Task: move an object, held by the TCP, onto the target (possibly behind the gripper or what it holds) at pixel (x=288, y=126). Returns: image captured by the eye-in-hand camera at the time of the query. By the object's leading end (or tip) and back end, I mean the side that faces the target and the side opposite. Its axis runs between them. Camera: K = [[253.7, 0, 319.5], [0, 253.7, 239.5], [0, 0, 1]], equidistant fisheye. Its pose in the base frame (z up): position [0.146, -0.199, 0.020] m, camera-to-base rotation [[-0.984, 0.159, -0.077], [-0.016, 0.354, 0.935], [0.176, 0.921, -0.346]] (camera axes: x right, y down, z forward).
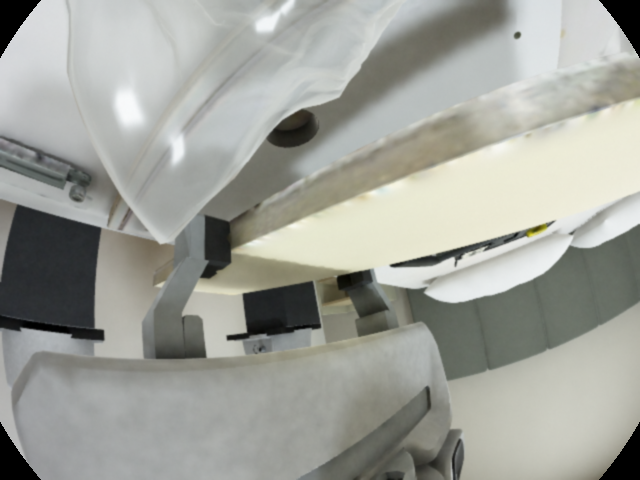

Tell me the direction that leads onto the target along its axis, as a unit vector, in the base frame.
[0.00, 0.00, -1.00]
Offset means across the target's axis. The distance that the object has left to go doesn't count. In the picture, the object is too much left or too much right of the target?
Too much right
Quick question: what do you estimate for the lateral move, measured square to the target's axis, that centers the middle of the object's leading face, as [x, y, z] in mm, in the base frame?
[14.0, 1.7, 0.0]
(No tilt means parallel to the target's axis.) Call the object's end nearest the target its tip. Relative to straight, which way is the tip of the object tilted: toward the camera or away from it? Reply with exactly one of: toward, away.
toward
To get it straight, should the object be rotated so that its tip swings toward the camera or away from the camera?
Away from the camera
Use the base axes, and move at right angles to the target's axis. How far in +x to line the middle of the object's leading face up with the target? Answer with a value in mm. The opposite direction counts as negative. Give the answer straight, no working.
+14.0
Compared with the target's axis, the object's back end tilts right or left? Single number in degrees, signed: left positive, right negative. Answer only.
+7
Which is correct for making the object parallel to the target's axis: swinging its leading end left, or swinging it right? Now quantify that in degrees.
7 deg left
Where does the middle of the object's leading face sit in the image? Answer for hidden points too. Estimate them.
(340, 227)
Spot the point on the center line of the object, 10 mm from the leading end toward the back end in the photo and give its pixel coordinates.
(342, 250)
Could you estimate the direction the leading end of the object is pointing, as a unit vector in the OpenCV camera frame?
[-0.06, -0.95, 0.30]
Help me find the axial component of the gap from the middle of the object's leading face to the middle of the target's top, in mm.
62.6
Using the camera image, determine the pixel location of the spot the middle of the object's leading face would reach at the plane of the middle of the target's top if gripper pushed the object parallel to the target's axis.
(314, 121)
